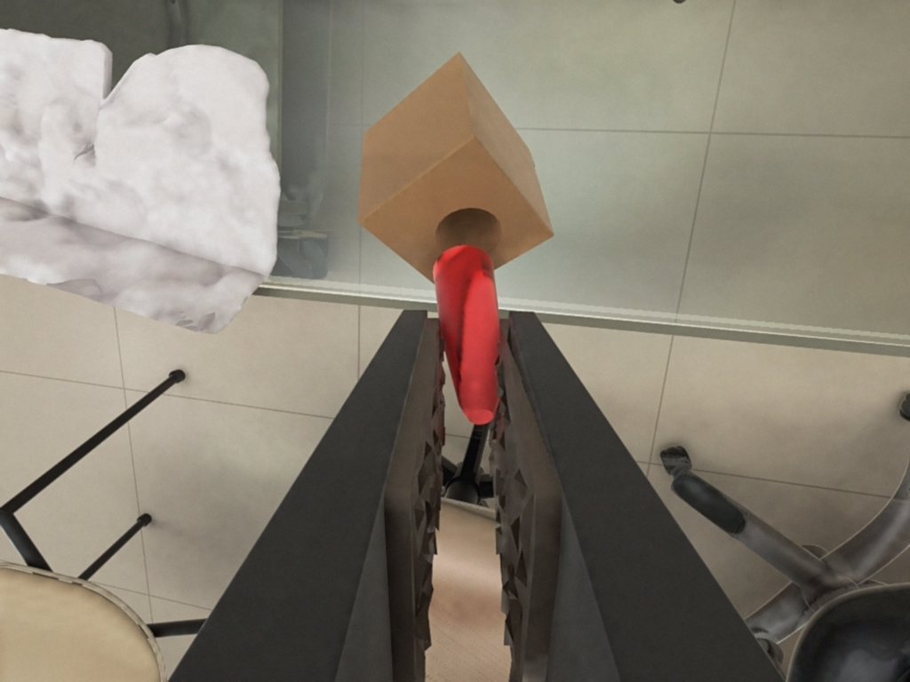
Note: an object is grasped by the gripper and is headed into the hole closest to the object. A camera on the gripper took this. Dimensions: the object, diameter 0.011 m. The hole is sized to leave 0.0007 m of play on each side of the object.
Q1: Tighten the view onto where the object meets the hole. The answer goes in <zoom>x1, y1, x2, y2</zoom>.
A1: <zoom>280, 180, 620, 520</zoom>
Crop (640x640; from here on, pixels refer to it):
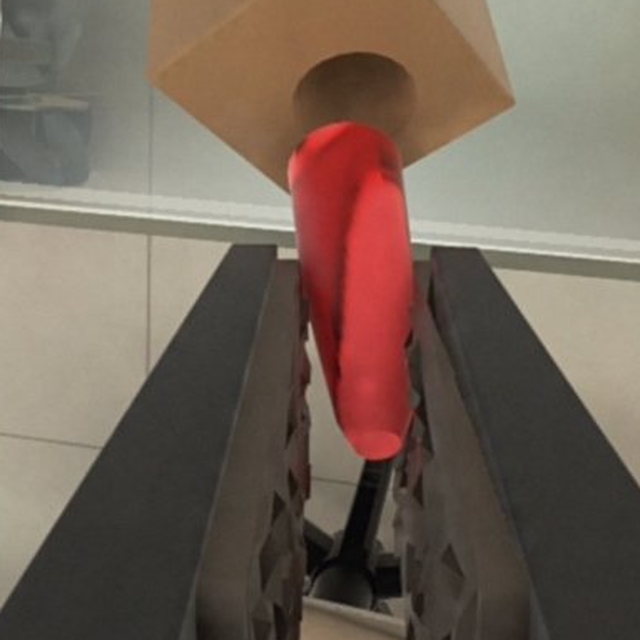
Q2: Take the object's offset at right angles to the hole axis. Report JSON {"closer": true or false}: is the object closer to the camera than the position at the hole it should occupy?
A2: {"closer": false}
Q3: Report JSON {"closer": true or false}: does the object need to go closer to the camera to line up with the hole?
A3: {"closer": true}
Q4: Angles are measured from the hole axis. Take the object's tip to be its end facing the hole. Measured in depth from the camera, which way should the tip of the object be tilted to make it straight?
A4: Toward the camera
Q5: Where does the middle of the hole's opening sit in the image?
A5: (354, 103)
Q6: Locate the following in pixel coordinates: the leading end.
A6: (345, 170)
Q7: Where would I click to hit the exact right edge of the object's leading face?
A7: (402, 163)
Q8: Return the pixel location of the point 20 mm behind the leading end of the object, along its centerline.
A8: (362, 321)
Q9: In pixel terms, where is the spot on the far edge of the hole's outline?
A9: (360, 149)
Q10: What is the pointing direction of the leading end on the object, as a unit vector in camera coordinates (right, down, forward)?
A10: [-0.06, -0.72, 0.70]
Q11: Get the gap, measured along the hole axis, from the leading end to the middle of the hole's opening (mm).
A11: 6
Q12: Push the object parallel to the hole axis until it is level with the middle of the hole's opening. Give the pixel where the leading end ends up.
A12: (340, 129)
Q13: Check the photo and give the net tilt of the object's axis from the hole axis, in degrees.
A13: 8
